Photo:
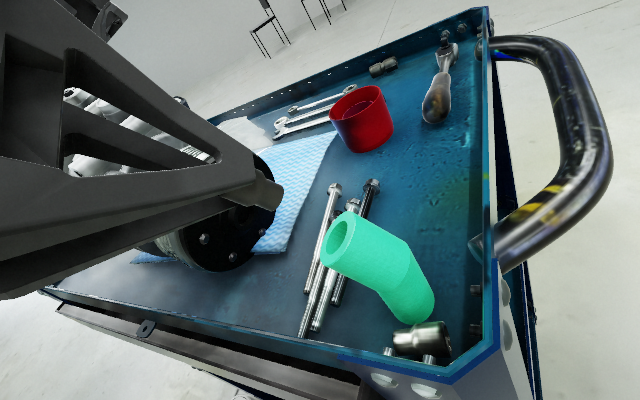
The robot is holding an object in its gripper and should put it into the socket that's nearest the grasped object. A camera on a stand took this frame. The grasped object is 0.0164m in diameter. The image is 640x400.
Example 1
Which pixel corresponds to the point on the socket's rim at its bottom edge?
(327, 254)
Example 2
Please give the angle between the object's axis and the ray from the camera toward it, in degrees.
68.0°
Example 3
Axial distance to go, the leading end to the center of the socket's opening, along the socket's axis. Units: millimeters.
34.0 mm
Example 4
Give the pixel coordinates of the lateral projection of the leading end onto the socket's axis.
(274, 204)
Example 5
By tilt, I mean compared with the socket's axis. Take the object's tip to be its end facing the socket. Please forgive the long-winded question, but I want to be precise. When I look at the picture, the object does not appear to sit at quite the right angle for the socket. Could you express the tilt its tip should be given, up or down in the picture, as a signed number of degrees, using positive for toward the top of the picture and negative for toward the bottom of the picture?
-5.1°
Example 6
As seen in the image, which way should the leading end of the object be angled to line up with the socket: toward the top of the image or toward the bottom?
bottom
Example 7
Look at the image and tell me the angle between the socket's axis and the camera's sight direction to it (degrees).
66.6°
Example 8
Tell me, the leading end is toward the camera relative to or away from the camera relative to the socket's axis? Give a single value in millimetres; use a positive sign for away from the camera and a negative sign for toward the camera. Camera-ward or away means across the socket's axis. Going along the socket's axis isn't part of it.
0.5
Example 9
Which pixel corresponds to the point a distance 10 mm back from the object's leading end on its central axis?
(257, 190)
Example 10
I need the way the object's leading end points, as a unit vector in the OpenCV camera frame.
[0.79, 0.36, 0.49]
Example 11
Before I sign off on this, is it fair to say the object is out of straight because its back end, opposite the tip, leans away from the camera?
No
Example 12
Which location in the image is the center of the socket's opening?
(336, 237)
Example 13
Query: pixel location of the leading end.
(277, 198)
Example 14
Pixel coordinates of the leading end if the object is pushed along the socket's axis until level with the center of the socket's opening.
(338, 231)
